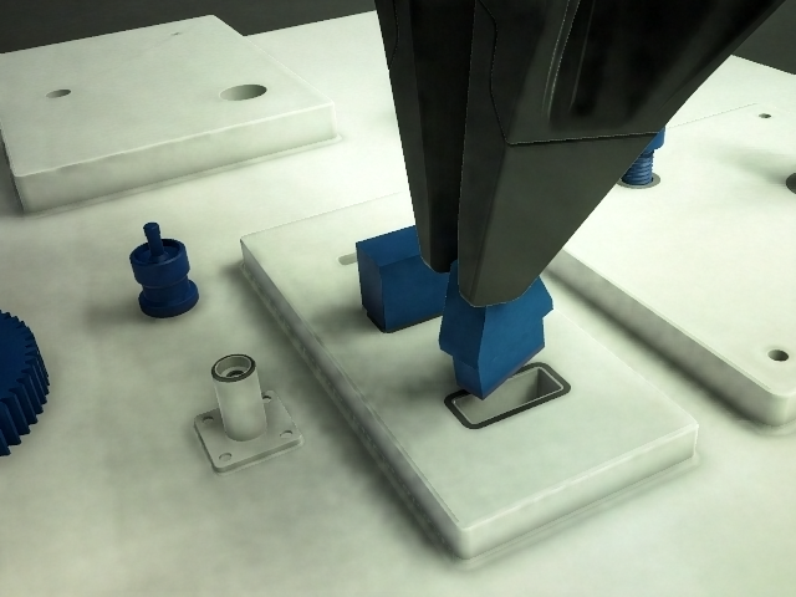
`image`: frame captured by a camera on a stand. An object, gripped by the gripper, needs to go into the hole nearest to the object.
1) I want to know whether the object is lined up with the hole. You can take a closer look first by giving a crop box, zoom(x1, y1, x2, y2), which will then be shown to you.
zoom(420, 270, 600, 450)
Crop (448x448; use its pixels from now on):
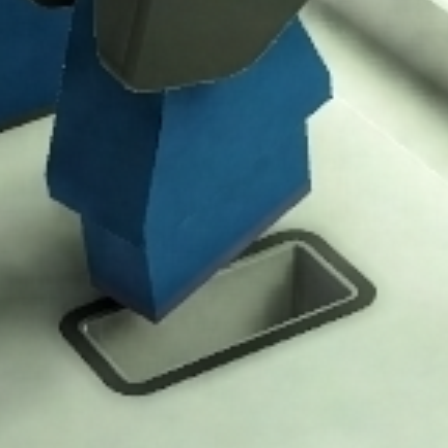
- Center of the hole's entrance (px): [218, 308]
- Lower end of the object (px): [203, 237]
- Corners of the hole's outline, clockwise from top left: [81, 324], [297, 241], [354, 292], [132, 380]
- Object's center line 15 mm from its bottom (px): [185, 90]
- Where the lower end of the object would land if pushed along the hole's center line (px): [203, 268]
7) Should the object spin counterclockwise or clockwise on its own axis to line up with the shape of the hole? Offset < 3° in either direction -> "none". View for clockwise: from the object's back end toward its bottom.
Clockwise
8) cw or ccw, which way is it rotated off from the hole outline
ccw
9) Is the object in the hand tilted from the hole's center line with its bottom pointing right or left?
Right
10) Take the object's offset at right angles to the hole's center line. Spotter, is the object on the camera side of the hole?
No
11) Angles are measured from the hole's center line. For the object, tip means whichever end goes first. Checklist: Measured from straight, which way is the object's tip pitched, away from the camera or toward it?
The tip is pitched 7° away from the camera.
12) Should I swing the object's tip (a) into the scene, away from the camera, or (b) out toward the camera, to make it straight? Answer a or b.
b
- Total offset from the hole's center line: 5.1 mm
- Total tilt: 8°
